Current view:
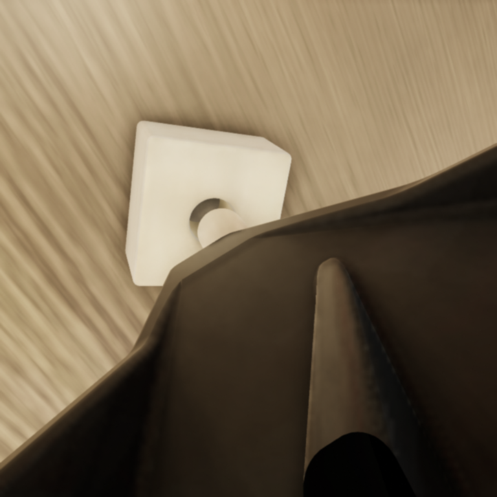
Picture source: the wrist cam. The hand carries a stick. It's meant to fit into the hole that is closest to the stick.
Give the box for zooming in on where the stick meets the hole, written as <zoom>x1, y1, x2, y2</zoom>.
<zoom>160, 170, 260, 270</zoom>
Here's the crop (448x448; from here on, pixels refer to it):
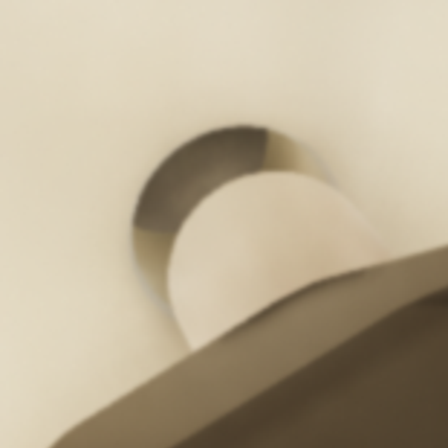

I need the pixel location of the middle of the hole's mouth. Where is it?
(239, 233)

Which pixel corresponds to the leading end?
(270, 271)

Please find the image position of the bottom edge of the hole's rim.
(242, 332)

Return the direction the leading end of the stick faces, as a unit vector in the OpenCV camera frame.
[-0.24, -0.32, 0.92]

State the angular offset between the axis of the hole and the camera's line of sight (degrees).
24

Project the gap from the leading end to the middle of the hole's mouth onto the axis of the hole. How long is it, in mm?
4.5 mm

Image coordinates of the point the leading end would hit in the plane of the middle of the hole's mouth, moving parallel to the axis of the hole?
(245, 235)

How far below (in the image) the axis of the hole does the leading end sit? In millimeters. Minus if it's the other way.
0.2

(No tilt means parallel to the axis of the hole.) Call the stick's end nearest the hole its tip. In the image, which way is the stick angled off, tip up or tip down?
Tip down

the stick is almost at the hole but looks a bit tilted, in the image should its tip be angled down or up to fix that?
its tip should be angled up.

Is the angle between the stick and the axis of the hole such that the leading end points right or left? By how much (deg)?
3° right

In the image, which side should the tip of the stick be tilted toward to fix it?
Left

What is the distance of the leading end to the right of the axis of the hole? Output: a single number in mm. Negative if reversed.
0.2

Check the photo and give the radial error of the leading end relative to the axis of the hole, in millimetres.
0.3
